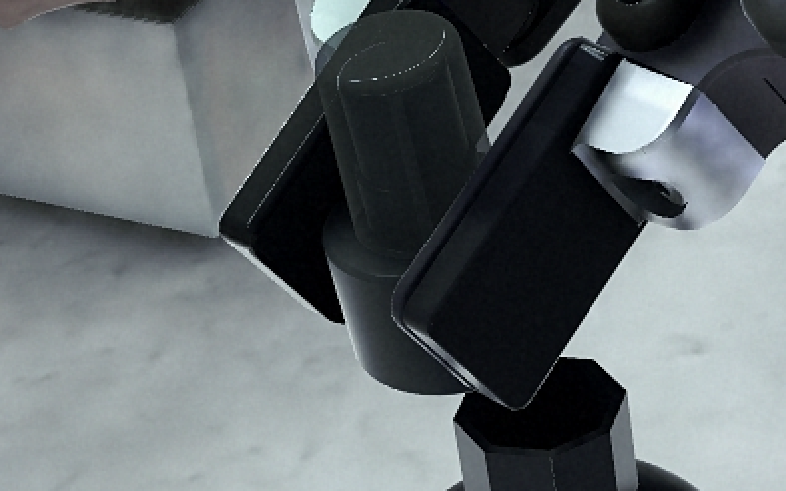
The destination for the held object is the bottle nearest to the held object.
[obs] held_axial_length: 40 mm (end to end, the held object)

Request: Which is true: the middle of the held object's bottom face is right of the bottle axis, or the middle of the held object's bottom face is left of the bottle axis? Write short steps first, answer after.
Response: Leading end at (460,329), bottle at (539,404)
Gap along the axis ≈ 8.4 mm
Pushed straight on, it lands at (470,385)
Its miss has a component of 65.9 px left
Scale that way ≈ 8.39 px/mm
Offset = 65.9 / 8.39 = 7.9 mm
=> Left

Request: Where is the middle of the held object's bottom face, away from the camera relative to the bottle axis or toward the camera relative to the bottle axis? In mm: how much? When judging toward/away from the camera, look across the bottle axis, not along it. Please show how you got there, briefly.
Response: Leading end at (460,329), bottle at (539,404)
Gap along the axis ≈ 8.4 mm
Pushed straight on, it lands at (470,385)
Its miss has a component of 28.9 px away from the camera
Scale that way ≈ 4.95 px/mm
Offset = 28.9 / 4.95 = 5.8 mm
=> Away, 5.8 mm

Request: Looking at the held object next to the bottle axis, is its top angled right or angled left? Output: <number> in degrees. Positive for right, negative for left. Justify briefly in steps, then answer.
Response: Leading end at (460,329)
30 mm back along its center line: (405,121)
If it were straight, that would be at (426,112)
The difference has a component of 21.8 px left
At about 8.89 px/mm, that's 21.8 / 8.89 = 2.5 mm
Its top leans asin(2.5 / 30) = 5° that way, so its leading end points right
=> -5

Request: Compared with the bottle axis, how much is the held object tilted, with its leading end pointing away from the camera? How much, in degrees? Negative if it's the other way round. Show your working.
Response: Leading end at (460,329)
30 mm back along its center line: (405,121)
If it were straight, that would be at (426,112)
The difference has a component of 4.3 px toward the camera
At about 4.51 px/mm, that's 4.3 / 4.51 = 1.0 mm
Its top leans asin(1.0 / 30) = 2° that way, so its leading end points away from the camera
=> +2
